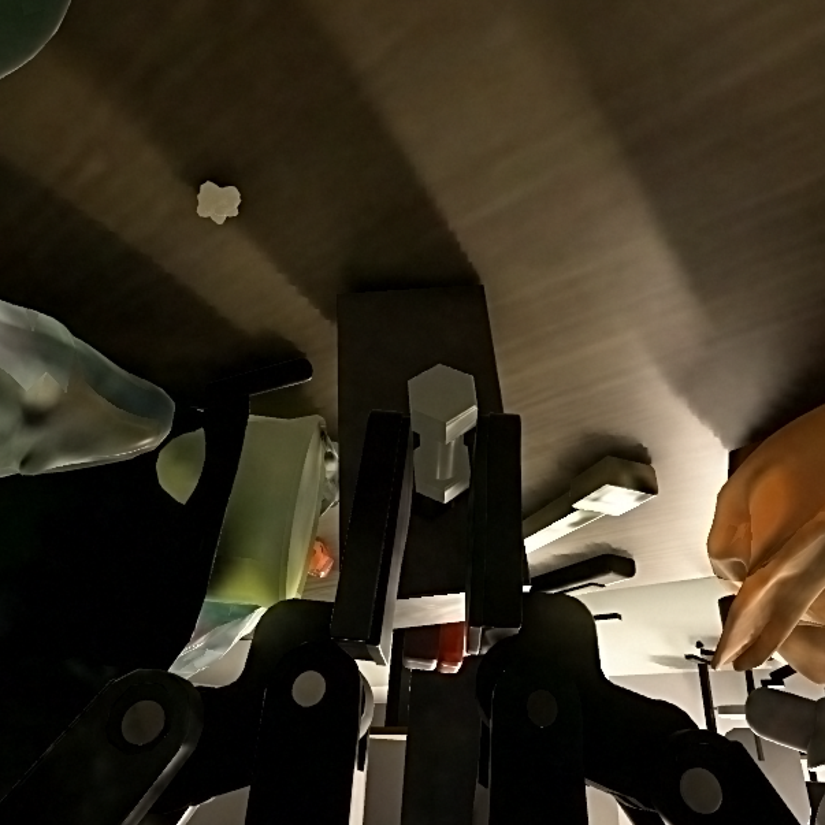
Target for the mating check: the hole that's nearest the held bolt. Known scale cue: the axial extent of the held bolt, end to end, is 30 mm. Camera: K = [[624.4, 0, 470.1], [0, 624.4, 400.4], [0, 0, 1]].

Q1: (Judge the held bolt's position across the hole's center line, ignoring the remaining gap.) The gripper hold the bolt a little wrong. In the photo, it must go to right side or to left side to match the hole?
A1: Left side
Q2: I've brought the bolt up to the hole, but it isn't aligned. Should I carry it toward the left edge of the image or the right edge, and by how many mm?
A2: The left edge, 2.8 mm
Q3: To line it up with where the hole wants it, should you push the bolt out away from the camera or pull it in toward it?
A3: Push out
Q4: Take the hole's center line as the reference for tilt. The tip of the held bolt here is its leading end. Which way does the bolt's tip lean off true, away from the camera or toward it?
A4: Toward
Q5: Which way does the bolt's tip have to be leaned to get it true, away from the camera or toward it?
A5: Away
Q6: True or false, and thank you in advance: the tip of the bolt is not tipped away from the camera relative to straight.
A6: True
